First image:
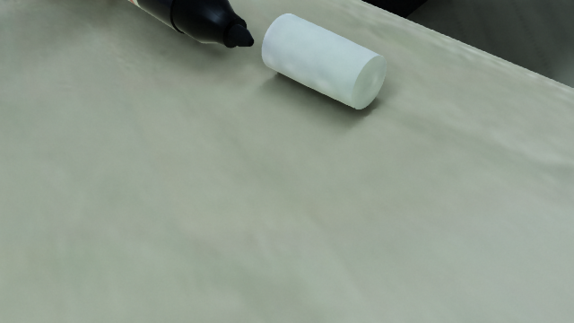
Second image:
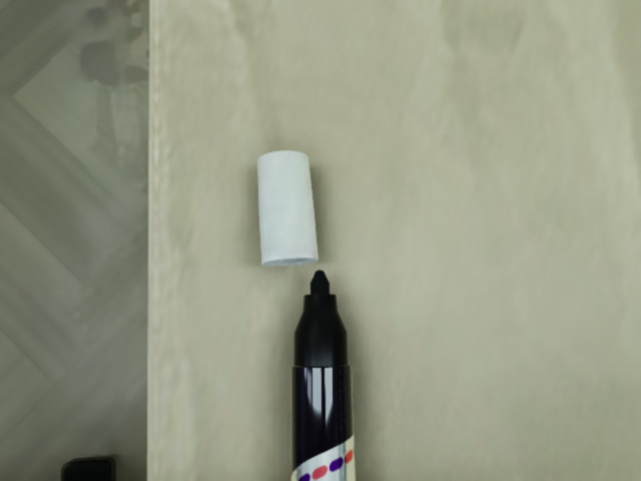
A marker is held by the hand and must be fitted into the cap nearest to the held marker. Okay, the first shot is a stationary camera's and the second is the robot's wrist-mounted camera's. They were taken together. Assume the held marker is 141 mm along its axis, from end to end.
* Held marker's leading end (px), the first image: (252, 43)
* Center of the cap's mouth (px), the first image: (281, 41)
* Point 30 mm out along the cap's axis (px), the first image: (200, 3)
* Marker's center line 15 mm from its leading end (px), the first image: (212, 20)
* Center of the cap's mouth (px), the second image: (290, 262)
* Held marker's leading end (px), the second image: (319, 269)
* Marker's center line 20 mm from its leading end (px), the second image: (320, 351)
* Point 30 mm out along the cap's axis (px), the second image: (298, 383)
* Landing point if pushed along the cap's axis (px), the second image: (318, 258)
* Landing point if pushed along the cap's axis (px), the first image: (260, 47)

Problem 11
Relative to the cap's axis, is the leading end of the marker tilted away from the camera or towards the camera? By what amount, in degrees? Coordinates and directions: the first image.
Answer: 1 degree towards

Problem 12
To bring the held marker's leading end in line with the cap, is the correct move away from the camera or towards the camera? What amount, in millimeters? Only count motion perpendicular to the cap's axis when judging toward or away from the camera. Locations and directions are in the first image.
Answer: 6.8 mm away

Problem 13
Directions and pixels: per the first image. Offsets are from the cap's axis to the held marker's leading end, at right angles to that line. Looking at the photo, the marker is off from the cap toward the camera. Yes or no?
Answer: Yes

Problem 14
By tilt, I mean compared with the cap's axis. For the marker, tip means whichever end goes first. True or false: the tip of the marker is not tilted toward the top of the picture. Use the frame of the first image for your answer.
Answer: True

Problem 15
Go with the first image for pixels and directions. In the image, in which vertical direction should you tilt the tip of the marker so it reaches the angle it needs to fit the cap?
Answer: Up

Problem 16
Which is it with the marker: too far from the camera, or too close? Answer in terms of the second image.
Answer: Too close to the camera, 2.4 mm.

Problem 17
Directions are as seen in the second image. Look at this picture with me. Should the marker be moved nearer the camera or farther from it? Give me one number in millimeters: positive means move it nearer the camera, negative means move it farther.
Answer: -2.4 mm
